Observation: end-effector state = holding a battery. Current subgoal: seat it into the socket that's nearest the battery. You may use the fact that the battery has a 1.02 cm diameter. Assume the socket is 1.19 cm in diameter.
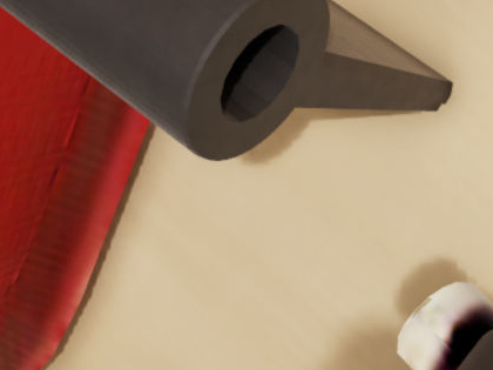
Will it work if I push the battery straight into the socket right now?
No. Tilt the battery's tail end 8° up in the image and 3° away from the camera, pivoting on its leading end. Move the battery 9.5 mm up in the image. Then guide it straight in.
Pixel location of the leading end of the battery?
(427, 310)
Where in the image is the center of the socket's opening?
(260, 74)
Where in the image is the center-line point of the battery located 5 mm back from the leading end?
(459, 344)
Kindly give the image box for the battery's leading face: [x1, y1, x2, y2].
[387, 272, 466, 347]
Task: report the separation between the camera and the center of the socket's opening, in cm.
18.0 cm
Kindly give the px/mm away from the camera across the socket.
4.6
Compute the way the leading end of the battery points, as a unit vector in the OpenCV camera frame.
[-0.62, -0.68, 0.39]
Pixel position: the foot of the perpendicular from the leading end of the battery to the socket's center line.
(483, 234)
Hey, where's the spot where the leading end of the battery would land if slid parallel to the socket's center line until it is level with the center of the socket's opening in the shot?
(209, 145)
